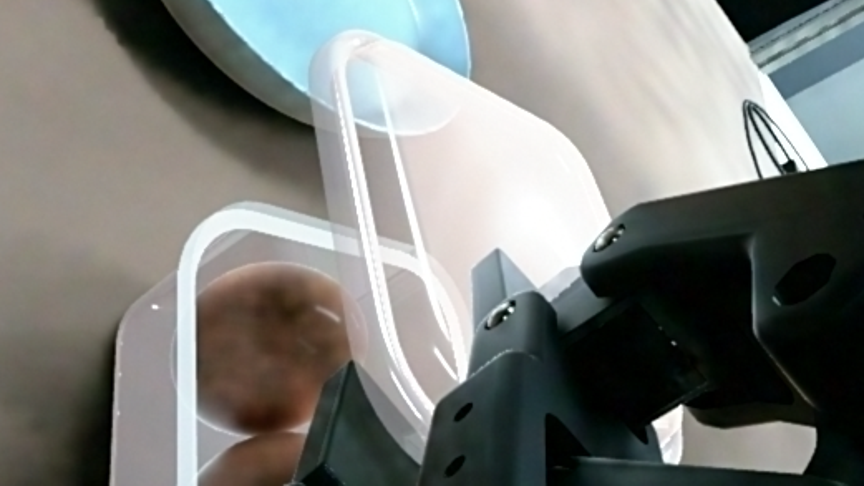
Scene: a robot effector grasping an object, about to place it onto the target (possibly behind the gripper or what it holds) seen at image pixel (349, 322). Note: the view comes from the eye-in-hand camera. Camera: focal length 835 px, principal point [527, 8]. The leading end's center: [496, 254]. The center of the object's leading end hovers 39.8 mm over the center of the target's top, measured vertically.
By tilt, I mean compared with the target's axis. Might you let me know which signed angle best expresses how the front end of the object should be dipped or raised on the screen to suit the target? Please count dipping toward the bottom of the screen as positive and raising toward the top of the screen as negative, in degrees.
-6°
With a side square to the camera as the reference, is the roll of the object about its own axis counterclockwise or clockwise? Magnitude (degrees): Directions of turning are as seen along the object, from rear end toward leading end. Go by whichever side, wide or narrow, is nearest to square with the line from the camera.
30 degrees clockwise
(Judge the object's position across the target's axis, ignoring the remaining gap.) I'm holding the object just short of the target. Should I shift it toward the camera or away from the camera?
I should shift it toward the camera.
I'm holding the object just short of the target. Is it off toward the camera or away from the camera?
It's off away from the camera.
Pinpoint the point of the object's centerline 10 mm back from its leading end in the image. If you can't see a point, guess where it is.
[528, 232]
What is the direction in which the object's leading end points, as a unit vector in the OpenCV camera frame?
[-0.75, 0.59, 0.29]
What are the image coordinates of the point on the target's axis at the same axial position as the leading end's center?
[478, 253]
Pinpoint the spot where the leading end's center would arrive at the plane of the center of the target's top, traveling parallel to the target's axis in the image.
[369, 321]
